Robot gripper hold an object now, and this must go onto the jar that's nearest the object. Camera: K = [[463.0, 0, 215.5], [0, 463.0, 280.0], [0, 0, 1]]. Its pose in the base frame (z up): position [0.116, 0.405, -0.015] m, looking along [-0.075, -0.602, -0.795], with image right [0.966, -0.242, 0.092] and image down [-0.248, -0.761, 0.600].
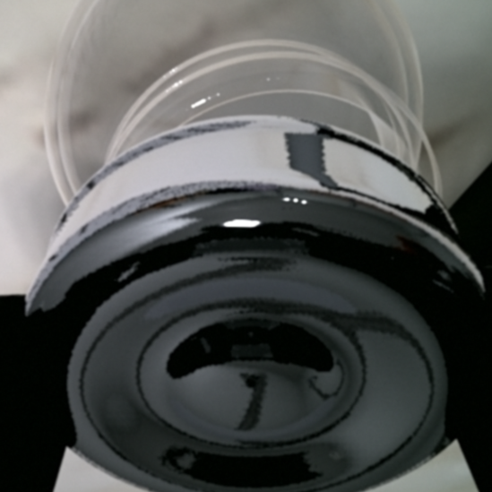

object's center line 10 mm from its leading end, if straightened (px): (262, 370)
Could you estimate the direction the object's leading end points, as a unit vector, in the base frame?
[0.13, -0.01, -0.99]
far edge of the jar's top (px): (299, 367)
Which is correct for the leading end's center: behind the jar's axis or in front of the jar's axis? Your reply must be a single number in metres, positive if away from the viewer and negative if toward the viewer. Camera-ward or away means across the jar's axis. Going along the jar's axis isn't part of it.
+0.0037
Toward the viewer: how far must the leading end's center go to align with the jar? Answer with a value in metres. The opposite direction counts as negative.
+0.0037
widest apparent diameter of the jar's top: 357 px
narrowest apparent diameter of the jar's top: 290 px
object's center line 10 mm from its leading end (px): (250, 372)
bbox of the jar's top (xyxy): [93, 68, 443, 373]
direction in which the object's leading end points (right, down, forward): [0.04, -0.62, 0.78]
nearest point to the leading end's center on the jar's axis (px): (281, 282)
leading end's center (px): (249, 313)
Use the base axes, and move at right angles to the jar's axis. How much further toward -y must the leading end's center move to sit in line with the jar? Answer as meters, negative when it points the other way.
-0.0038
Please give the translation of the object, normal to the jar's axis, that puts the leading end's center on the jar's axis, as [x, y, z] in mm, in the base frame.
[5.0, 3.8, 0.0]
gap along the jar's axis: 0.0062 m
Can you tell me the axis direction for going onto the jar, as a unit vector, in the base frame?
[0.00, 0.00, -1.00]
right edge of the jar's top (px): (447, 206)
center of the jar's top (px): (272, 255)
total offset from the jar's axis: 0.0063 m
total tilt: 7.5 degrees
